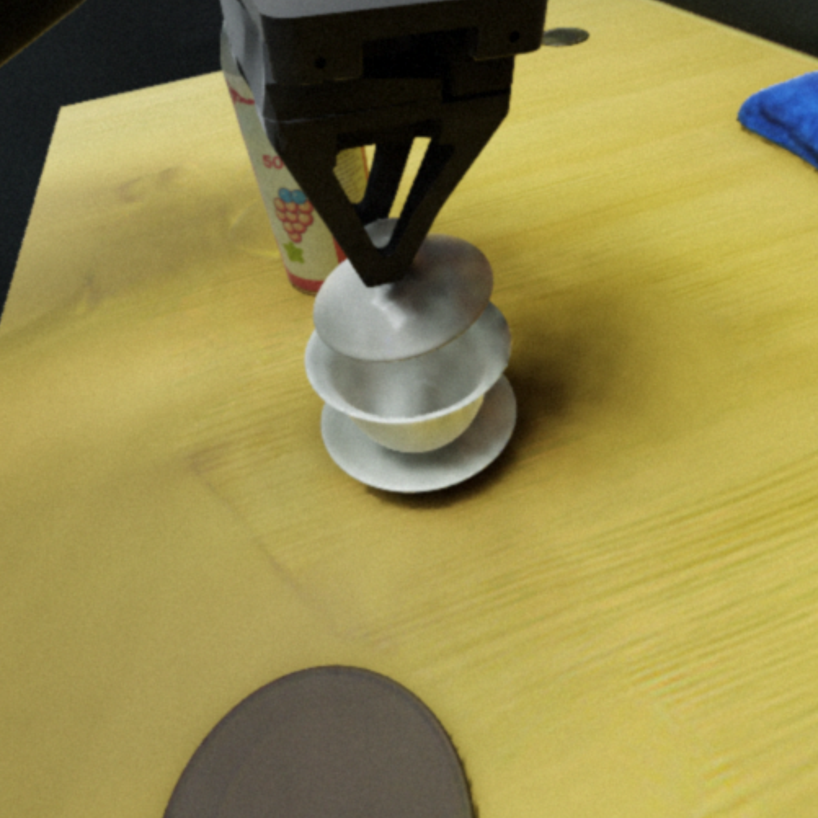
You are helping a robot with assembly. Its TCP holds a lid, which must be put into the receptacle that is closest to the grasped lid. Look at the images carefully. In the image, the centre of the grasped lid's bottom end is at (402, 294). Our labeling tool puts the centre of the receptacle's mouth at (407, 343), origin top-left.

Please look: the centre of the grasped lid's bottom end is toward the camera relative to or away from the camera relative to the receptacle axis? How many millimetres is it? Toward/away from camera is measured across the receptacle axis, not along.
Away, 4.7 mm
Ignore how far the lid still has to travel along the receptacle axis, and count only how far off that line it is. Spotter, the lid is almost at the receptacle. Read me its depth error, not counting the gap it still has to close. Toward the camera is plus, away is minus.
-4.7 mm
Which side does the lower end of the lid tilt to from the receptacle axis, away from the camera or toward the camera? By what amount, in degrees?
Away, 3 deg
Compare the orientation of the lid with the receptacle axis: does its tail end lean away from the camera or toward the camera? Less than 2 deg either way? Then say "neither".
Toward
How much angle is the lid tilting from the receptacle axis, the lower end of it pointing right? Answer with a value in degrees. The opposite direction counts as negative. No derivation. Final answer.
8
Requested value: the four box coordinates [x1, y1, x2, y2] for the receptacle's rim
[312, 284, 505, 416]
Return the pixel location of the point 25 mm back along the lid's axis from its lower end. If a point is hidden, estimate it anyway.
(385, 245)
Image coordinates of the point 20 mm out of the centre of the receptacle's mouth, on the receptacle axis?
(401, 306)
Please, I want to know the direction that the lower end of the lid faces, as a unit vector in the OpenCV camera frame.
[0.23, 0.66, 0.72]
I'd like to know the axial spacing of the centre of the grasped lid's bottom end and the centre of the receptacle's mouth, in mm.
22.3 mm
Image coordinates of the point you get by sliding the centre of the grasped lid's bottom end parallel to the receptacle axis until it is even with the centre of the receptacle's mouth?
(408, 335)
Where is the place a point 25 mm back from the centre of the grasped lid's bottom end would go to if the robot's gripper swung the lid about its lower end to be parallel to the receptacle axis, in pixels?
(393, 241)
